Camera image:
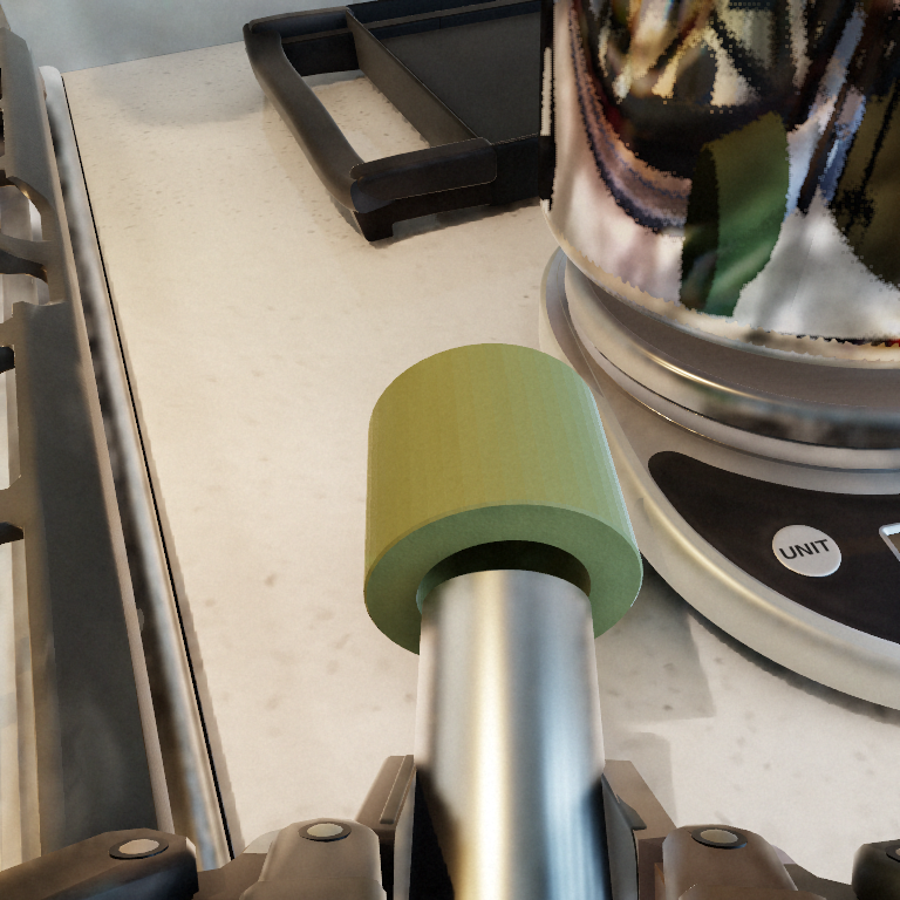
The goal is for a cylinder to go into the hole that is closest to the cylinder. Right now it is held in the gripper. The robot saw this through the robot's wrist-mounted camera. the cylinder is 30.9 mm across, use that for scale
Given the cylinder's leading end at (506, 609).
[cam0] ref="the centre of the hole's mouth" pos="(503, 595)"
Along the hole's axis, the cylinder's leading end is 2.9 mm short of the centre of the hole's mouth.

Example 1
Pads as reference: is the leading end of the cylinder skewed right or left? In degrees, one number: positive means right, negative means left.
0
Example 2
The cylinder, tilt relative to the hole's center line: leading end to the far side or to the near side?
near side
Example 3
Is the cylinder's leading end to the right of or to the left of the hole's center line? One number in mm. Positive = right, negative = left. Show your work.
Leading end at (506, 609), hole at (503, 595)
Gap along the axis ≈ 2.9 mm
Pushed straight in, it lands at (504, 596)
Its miss has a component of 0.5 px right
Scale that way ≈ 5.36 px/mm
Offset = 0.5 / 5.36 = 0.1 mm
Final answer: 0.1
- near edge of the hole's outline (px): (496, 541)
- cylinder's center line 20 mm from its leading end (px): (507, 718)
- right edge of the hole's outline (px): (591, 585)
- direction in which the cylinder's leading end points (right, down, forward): [0.03, -0.79, 0.61]
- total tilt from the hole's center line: 10 degrees
